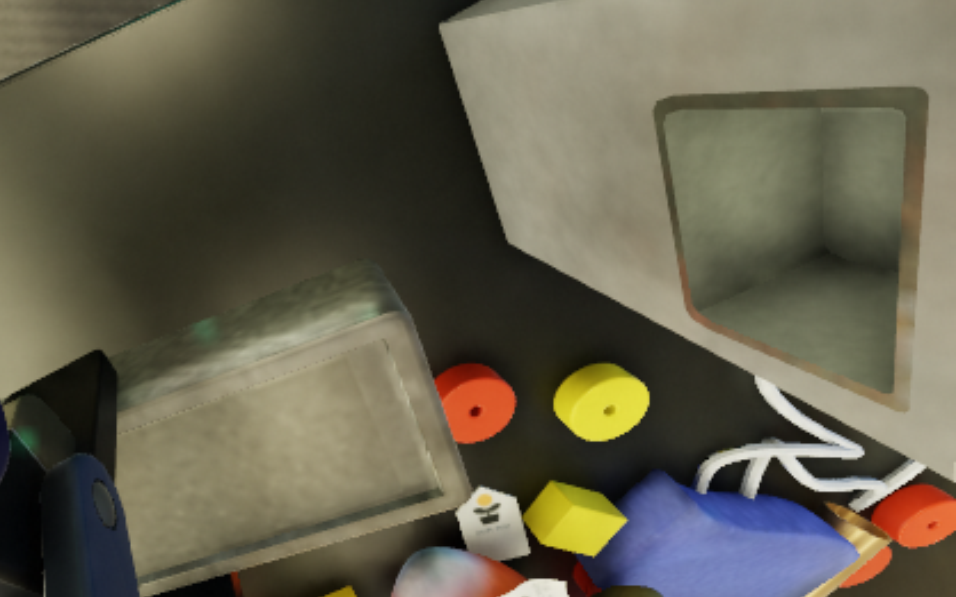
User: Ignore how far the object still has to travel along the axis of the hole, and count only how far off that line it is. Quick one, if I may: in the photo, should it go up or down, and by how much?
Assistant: Down, 4.8 mm
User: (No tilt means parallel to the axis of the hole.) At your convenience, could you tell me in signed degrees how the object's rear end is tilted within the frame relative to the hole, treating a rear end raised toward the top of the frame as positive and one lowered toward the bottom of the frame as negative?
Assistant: +8°
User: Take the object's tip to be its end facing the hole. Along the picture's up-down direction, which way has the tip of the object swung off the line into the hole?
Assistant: Downward
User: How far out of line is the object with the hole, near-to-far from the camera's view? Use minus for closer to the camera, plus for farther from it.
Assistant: +1.3 mm
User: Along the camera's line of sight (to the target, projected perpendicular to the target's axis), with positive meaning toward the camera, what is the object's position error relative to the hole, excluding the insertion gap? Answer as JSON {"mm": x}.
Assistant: {"mm": -1.3}
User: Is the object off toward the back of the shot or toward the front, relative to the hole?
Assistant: Toward the back
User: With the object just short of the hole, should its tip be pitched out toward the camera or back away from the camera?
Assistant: Back away from the camera
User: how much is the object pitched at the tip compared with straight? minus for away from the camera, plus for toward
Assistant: +3°
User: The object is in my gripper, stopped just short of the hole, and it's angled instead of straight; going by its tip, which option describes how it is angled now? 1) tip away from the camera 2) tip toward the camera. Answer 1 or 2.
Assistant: 2
